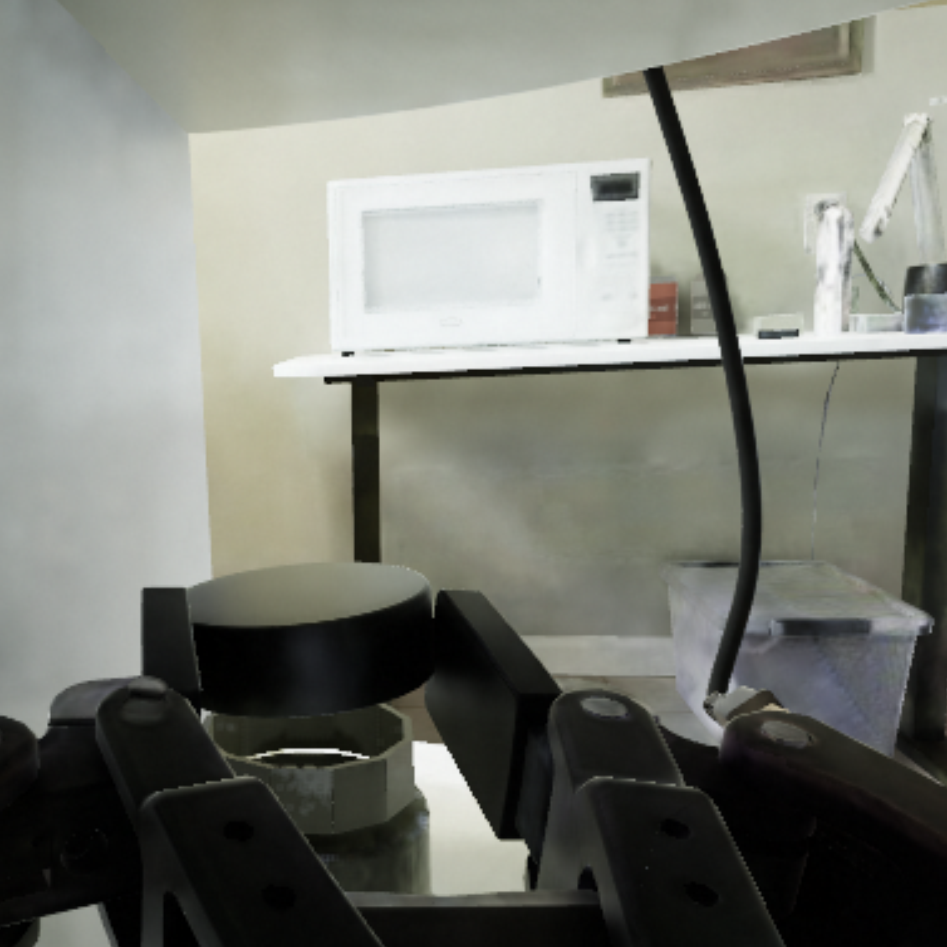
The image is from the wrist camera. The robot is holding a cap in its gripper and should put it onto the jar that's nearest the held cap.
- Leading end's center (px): (302, 673)
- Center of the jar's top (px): (305, 726)
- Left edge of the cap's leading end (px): (172, 684)
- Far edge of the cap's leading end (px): (301, 636)
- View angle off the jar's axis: 69°
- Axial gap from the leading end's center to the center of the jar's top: 13.2 mm
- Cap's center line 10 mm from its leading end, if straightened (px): (300, 615)
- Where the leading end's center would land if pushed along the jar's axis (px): (305, 748)

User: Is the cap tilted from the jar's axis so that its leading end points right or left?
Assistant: Right

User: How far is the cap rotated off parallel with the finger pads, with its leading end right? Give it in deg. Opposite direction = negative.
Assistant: 8

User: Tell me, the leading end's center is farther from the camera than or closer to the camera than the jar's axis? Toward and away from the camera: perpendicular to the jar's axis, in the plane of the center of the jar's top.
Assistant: Closer

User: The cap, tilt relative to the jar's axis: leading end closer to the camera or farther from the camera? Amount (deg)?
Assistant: 0°

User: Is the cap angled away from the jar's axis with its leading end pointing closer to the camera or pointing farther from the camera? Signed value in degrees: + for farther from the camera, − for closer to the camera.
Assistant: 0
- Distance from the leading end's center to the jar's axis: 9.9 mm
